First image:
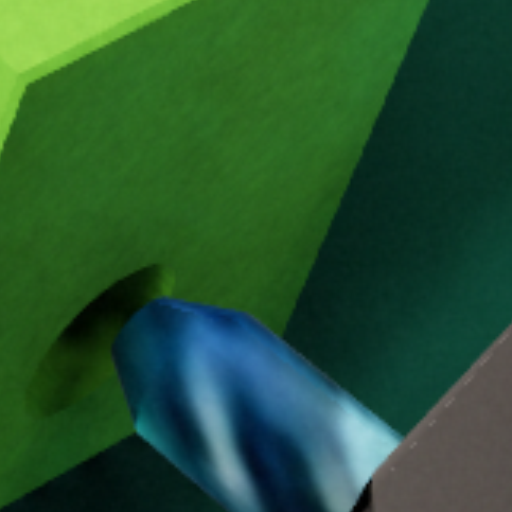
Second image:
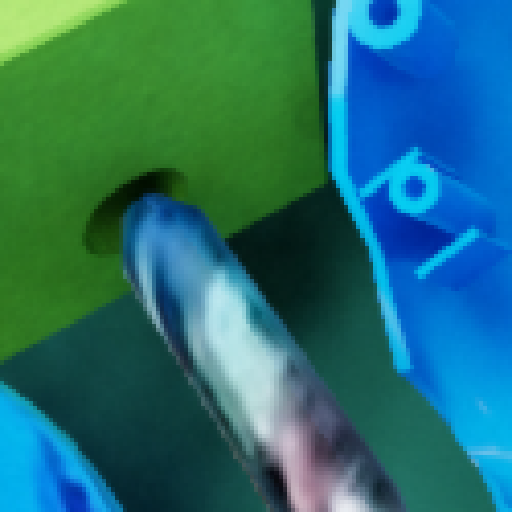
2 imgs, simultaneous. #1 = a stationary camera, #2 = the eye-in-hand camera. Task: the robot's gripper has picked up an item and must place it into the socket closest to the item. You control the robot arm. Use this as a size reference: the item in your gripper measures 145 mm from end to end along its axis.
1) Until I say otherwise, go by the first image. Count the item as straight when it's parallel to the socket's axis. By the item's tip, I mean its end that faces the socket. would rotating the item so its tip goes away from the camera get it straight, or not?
no
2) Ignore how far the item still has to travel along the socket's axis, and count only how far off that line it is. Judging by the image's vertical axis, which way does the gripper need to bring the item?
Down
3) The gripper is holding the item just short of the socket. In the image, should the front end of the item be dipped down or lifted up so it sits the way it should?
up
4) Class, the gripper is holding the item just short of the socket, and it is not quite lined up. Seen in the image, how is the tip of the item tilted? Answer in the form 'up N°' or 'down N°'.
down 2°
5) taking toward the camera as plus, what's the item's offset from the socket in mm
+2.8 mm
